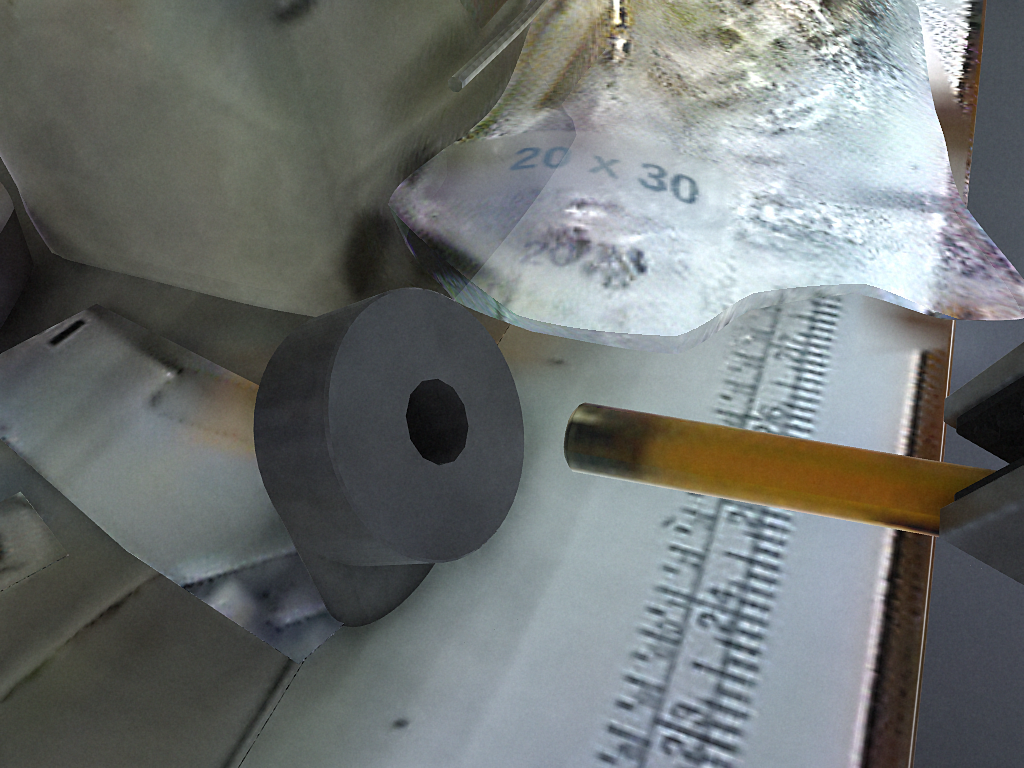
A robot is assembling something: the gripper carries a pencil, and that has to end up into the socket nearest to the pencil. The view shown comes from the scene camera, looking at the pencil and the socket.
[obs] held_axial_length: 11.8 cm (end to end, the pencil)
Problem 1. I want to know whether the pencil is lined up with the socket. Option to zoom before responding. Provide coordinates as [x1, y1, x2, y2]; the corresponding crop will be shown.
[300, 230, 810, 740]
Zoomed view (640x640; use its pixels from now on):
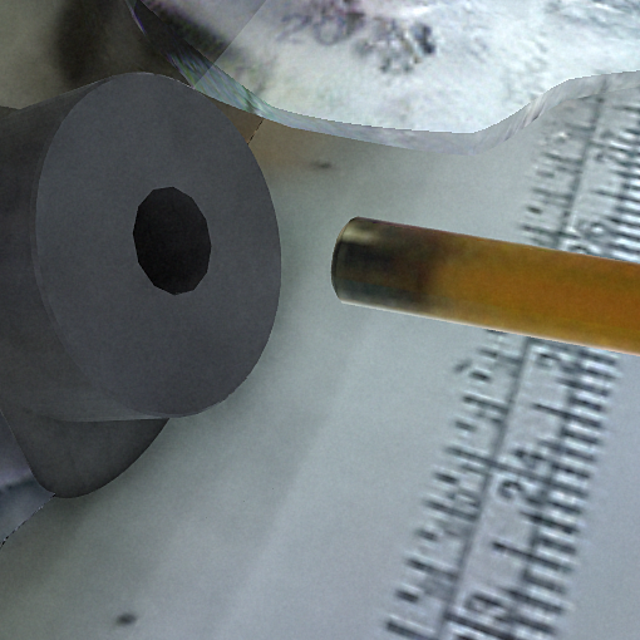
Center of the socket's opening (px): [173, 240]
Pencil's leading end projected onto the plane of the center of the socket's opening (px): [210, 278]
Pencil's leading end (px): [341, 258]
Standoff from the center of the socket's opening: 23.8 mm

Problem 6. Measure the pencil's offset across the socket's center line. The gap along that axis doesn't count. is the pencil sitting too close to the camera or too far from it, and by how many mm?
too far from the camera, 6.4 mm

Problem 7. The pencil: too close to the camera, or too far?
Too far
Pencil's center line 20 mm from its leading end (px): [491, 284]

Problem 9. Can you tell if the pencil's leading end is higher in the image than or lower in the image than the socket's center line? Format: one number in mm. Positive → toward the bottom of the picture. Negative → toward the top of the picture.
6.5

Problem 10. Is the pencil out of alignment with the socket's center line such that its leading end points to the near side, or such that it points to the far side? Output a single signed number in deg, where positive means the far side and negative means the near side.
-17.1

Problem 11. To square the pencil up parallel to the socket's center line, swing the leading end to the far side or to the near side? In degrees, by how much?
17.1° to the far side
